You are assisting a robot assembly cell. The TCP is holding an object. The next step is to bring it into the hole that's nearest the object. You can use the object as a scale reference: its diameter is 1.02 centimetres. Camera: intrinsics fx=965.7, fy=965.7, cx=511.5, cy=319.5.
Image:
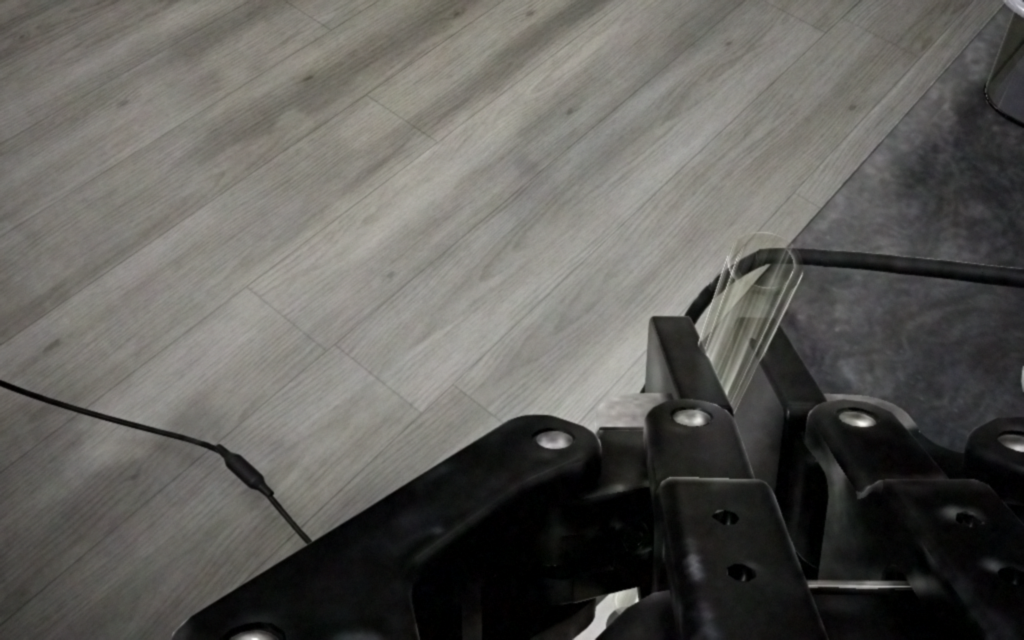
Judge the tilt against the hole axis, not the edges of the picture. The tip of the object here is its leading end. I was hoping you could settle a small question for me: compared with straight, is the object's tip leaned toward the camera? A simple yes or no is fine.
No
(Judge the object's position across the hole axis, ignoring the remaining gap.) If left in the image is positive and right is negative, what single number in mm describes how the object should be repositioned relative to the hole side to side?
+4.3 mm
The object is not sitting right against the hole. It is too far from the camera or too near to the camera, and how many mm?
Too far from the camera, by 5.1 mm.
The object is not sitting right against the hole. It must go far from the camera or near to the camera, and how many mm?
Near to the camera, by 5.1 mm.
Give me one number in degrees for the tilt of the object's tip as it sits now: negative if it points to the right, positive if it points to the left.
+10°
